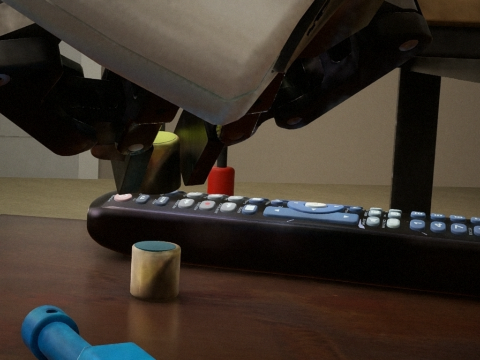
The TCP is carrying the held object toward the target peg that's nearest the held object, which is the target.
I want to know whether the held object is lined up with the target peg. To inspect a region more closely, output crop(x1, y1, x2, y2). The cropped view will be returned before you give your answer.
crop(80, 80, 260, 260)
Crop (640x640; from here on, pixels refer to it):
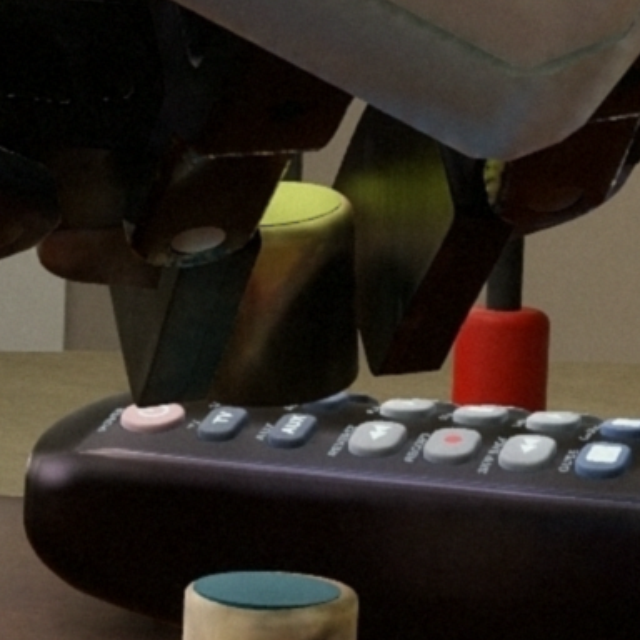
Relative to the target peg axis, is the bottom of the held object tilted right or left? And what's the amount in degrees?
5° right
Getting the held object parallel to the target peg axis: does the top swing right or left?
right
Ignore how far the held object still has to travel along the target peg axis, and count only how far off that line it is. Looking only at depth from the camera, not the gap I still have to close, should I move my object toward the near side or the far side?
Toward the near side.
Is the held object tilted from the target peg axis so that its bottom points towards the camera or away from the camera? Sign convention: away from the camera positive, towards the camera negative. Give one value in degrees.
11
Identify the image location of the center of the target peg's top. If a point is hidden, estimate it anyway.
[272, 585]
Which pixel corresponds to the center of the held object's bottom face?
[271, 380]
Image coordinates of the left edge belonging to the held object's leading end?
[182, 383]
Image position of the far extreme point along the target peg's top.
[273, 567]
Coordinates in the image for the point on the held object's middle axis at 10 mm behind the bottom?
[267, 289]
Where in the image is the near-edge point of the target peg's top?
[271, 604]
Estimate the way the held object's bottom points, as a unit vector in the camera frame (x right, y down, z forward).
[0.01, 0.94, 0.33]
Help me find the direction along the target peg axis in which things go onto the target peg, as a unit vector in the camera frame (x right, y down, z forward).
[-0.06, 0.99, 0.13]
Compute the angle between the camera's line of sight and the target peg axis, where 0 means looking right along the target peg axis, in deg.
78
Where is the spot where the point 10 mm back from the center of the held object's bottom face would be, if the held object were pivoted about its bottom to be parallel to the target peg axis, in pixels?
[275, 285]
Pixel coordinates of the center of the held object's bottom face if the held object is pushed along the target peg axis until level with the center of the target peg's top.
[261, 581]
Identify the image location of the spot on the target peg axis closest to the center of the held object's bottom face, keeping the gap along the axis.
[282, 384]
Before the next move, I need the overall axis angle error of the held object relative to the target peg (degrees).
12
